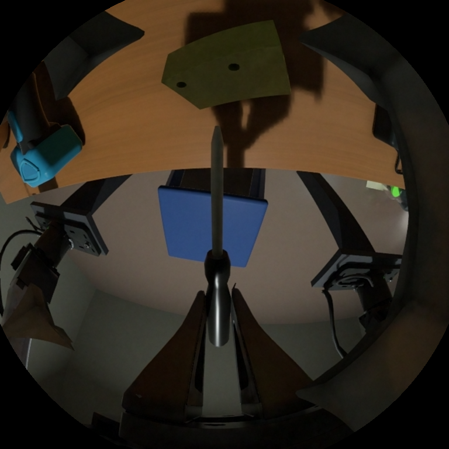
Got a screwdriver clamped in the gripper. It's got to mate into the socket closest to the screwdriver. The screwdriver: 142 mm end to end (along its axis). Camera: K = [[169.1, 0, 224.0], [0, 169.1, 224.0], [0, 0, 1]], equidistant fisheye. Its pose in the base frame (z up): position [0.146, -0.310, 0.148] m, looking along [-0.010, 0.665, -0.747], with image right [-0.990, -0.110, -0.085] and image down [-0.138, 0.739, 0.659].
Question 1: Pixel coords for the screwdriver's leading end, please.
(217, 126)
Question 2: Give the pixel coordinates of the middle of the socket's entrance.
(234, 67)
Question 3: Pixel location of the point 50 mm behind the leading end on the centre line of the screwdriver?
(217, 242)
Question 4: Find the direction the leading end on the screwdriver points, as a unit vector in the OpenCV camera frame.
[0.01, -0.92, -0.39]
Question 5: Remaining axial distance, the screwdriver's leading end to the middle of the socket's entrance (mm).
33.5 mm
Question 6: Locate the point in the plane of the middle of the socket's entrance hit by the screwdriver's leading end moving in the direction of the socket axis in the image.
(219, 67)
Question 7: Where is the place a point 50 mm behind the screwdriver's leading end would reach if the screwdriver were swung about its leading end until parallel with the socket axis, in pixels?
(216, 255)
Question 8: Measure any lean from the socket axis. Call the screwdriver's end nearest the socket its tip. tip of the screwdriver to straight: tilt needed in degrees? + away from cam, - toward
+15°
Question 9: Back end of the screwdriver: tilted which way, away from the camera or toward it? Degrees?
Away from the camera, 15°
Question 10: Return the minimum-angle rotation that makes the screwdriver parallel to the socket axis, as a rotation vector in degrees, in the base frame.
[15, 1, 1]
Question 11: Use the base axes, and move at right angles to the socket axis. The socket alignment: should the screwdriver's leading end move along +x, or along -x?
-x
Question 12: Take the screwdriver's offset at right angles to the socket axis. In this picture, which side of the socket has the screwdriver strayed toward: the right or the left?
It has strayed toward the left.
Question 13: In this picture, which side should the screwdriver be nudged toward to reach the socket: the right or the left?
It should be nudged toward the right.
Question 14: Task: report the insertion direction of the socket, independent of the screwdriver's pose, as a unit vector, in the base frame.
[0.13, -0.82, -0.56]
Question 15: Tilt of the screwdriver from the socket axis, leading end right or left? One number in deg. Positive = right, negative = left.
0
